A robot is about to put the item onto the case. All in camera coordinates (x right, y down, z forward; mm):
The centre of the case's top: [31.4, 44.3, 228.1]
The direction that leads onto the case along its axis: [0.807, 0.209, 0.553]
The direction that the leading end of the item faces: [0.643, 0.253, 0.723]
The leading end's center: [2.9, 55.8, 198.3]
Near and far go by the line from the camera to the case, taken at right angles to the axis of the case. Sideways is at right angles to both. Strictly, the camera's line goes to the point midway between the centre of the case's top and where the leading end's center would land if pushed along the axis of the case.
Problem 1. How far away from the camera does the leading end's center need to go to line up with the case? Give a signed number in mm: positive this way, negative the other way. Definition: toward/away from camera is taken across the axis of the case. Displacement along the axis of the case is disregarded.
6.0
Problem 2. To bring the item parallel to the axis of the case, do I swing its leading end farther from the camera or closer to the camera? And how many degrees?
14° closer
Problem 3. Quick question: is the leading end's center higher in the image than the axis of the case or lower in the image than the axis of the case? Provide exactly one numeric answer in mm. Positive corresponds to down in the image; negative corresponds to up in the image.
20.6
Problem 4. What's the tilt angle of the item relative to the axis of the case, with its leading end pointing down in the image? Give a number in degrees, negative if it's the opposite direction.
1
